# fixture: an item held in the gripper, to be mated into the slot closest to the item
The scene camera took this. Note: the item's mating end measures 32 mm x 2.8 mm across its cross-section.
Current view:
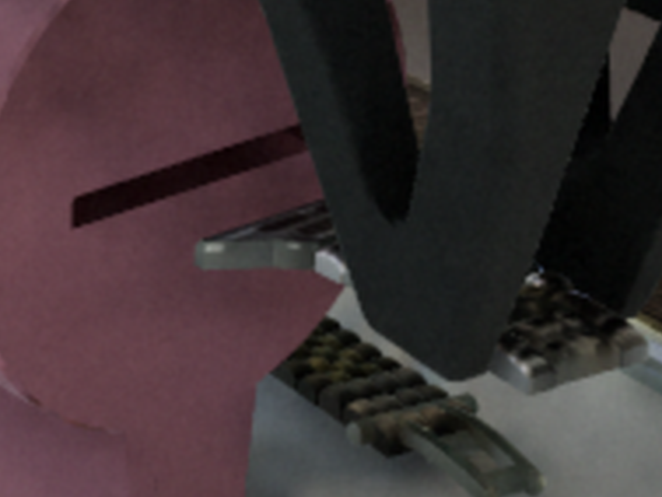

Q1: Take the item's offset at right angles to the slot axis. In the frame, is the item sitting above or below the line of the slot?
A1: Above

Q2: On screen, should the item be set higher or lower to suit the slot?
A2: lower

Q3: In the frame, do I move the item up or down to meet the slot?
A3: down
